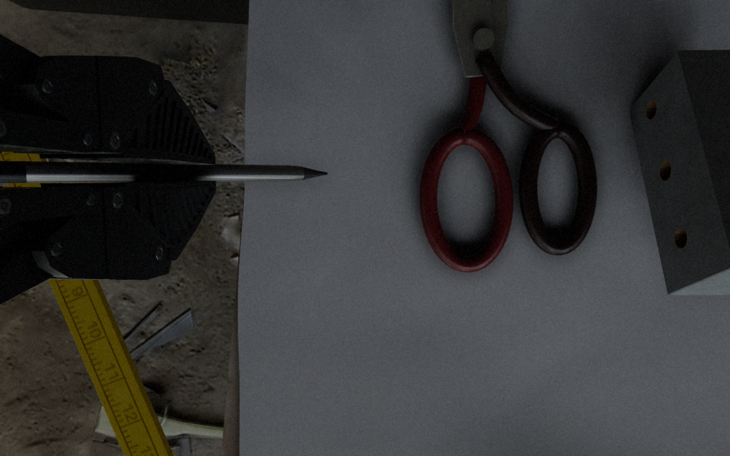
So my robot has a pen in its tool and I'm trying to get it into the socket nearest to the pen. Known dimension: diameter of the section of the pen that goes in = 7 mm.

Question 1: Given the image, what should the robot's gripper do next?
Tilt the pen's rear end 35.0° further from the camera, pivoting on its leading end. Shift the pen 3.4 mm nearer to the camera. Then push it straight in.

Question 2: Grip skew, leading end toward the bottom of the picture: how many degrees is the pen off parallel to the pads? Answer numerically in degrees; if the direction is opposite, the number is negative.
0.0
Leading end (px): (327, 173)
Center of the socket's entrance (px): (665, 171)
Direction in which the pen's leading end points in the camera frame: [0.83, -0.06, 0.56]
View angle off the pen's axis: 59.9°
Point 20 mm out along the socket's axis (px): (621, 171)
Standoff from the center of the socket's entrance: 156.7 mm
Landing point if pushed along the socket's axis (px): (661, 171)
